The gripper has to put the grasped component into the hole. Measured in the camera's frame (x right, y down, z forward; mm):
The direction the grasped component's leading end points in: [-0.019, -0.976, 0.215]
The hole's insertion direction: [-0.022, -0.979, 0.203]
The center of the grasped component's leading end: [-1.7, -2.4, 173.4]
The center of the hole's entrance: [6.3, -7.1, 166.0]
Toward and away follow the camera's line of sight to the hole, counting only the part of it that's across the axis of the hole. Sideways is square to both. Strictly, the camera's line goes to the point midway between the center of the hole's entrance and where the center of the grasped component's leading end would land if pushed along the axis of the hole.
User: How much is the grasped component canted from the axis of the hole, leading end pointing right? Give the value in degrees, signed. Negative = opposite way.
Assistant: 0
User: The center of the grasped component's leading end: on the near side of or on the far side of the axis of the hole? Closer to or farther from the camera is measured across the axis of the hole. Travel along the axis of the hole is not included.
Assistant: far side
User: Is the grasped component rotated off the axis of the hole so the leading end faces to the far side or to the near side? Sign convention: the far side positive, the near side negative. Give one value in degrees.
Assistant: 1
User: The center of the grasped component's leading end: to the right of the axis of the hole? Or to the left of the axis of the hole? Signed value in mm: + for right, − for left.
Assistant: -8.2
